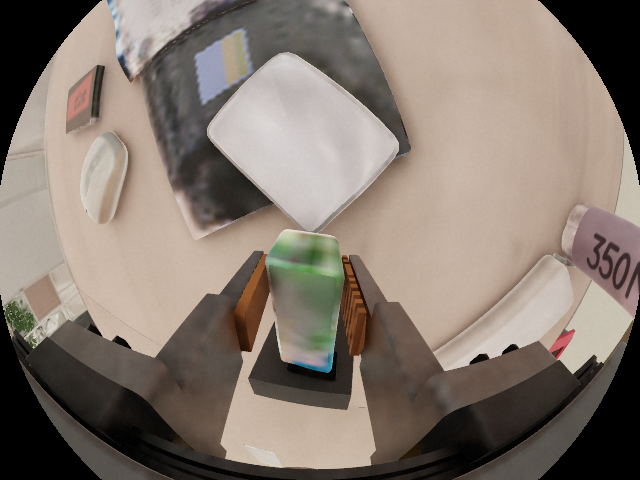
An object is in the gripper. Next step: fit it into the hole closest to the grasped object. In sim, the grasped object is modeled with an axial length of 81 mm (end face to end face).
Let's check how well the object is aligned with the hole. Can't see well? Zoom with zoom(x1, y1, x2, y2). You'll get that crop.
zoom(190, 170, 460, 440)
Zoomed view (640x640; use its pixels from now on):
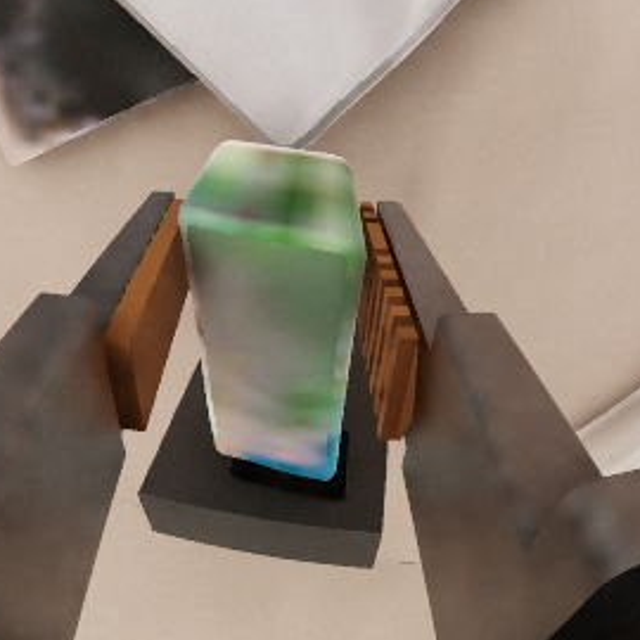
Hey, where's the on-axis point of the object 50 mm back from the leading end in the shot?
(277, 312)
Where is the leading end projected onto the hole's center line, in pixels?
(292, 434)
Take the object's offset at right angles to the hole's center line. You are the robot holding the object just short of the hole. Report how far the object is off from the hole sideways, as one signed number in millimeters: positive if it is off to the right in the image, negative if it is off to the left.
-3.1 mm
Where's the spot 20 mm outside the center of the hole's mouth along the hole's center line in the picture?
(293, 412)
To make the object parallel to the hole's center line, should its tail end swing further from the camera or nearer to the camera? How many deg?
Further, 11°
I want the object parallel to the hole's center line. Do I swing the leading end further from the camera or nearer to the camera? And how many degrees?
Nearer, 11°
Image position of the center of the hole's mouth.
(292, 458)
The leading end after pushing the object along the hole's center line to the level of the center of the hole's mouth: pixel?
(281, 459)
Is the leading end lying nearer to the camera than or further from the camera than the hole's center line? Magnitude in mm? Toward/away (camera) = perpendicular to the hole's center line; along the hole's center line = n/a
Nearer, 0.3 mm
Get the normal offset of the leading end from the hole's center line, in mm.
3.1 mm
